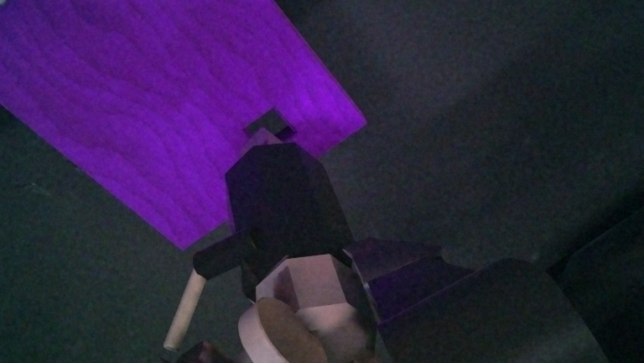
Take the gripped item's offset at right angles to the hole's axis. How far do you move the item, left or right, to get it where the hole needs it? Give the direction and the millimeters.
2.9 mm right
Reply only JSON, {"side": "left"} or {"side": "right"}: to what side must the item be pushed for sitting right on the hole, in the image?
{"side": "right"}
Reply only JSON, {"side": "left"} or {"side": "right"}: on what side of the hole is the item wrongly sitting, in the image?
{"side": "left"}
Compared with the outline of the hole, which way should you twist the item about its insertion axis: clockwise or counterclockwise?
Twist it clockwise.
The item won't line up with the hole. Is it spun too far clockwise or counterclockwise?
It's spun 9° too far counterclockwise.
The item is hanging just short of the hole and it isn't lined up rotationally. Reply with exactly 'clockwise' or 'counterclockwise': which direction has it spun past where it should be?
counterclockwise
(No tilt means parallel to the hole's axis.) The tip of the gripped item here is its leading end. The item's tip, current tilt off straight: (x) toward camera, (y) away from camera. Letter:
y
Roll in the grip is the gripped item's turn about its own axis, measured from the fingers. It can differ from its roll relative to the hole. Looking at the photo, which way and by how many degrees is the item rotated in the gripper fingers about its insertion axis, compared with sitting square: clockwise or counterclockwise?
counterclockwise, 14°
